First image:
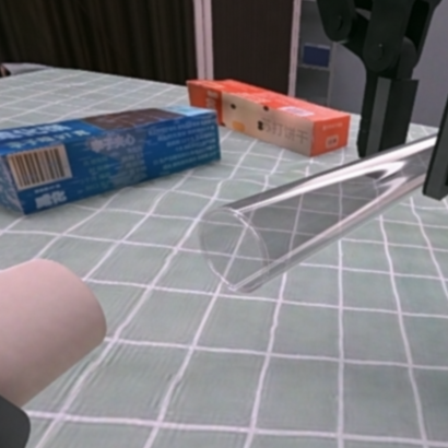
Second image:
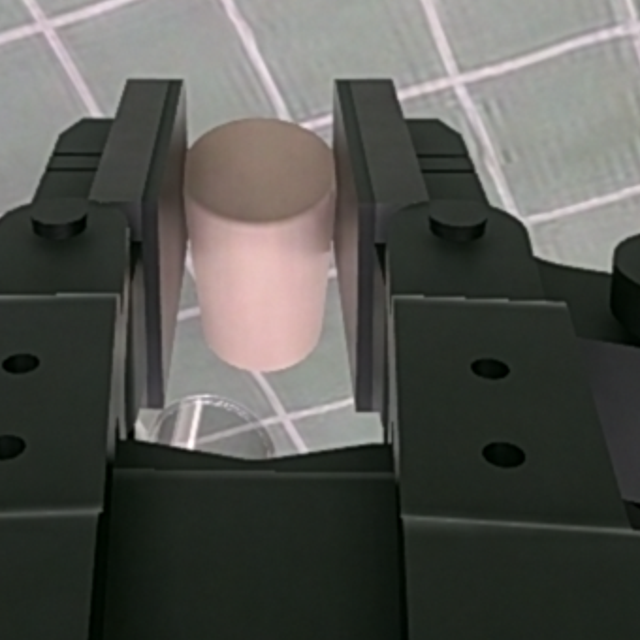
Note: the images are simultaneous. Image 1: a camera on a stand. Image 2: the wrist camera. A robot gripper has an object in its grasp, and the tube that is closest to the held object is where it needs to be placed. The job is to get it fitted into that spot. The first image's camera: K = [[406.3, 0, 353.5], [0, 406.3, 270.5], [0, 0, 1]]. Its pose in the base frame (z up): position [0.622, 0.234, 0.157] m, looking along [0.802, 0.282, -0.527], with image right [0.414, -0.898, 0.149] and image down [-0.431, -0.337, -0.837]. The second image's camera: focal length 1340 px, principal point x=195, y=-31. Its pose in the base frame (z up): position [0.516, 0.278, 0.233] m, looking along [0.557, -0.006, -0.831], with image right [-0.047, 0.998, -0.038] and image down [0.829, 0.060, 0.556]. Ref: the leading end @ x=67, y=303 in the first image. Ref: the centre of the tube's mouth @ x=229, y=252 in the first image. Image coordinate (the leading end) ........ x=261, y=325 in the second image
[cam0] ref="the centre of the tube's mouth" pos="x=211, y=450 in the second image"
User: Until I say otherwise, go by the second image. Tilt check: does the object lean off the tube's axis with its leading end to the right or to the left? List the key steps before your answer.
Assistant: Leading end at x=261, y=325
20 mm back along its center line: x=260, y=215
If it were straight, that would be at x=291, y=217
The difference has a component of 31.0 px to the left
At about 8.29 px/mm, that's 31.0 / 8.29 = 3.7 mm
Its back end leans asin(3.7 / 20) = 11° that way, so its leading end points to the right
Final answer: Right
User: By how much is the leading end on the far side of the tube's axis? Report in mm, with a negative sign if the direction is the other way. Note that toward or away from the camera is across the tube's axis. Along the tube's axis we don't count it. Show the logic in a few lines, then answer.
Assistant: The second image: leading end at x=261, y=325, tube at x=211, y=450
The first image: leading end at x=67, y=303, tube at x=229, y=252
Let g be the gap along the axis, d the offset away from the second image's camera, and s the offset to the right in the second image
s ≈ 2.2 mm
In the second image it looks 16.5 mm out along the axis: 0.6 g + 0.8 d - 0.01 s = 16.5
In the first image it looks -3.3 mm across the axis (down is positive): 0.63 d - 0.77 s = -3.3
Solving: g = 30.9 mm, d = -2.5 mm
Final answer: -2.5
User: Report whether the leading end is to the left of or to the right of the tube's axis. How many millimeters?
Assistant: Right, 2.2 mm
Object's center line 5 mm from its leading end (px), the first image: x=34, y=321
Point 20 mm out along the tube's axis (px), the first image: x=144, y=292
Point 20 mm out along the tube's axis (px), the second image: x=234, y=361
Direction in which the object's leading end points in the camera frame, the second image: [0.04, 0.82, 0.57]
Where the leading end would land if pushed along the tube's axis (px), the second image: x=222, y=469
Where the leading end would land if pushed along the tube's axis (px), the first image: x=224, y=237
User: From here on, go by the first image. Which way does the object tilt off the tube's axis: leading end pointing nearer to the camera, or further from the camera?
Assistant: Further
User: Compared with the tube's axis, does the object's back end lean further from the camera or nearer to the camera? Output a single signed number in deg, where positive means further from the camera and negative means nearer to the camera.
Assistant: -9
